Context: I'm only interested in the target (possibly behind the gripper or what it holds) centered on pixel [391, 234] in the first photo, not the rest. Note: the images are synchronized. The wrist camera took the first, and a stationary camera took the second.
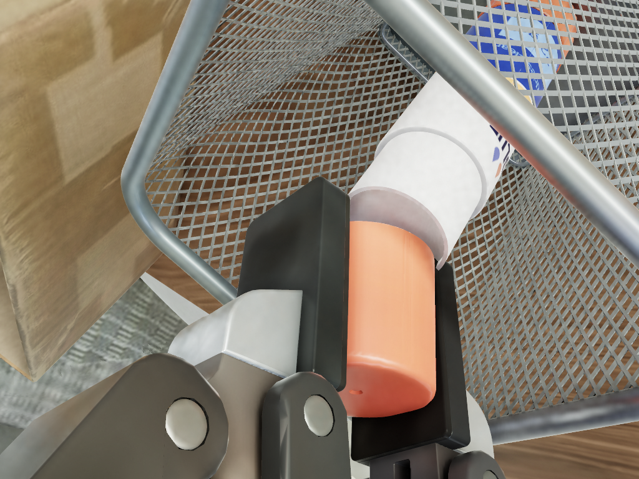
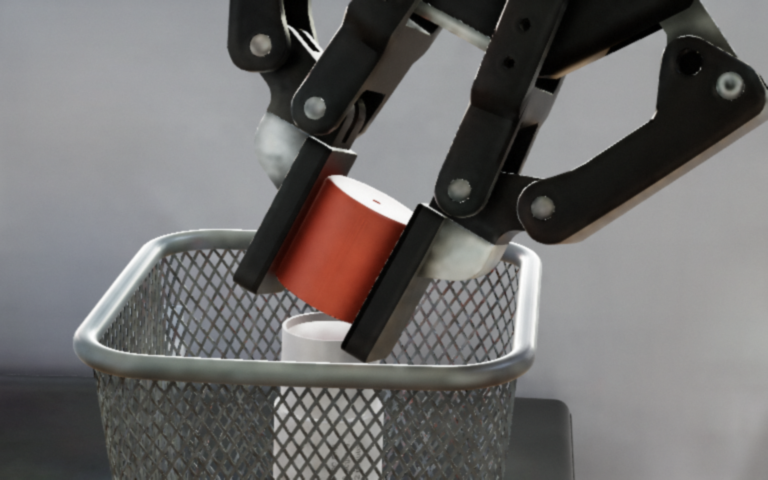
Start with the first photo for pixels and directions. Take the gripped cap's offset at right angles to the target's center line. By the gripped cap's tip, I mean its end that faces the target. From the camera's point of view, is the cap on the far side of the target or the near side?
The far side

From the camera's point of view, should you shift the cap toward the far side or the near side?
The near side

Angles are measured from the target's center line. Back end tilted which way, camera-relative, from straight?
Away from the camera.

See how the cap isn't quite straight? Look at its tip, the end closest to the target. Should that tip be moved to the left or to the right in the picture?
Right

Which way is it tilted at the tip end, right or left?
left

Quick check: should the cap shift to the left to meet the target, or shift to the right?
It should shift to the right.

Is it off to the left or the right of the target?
left
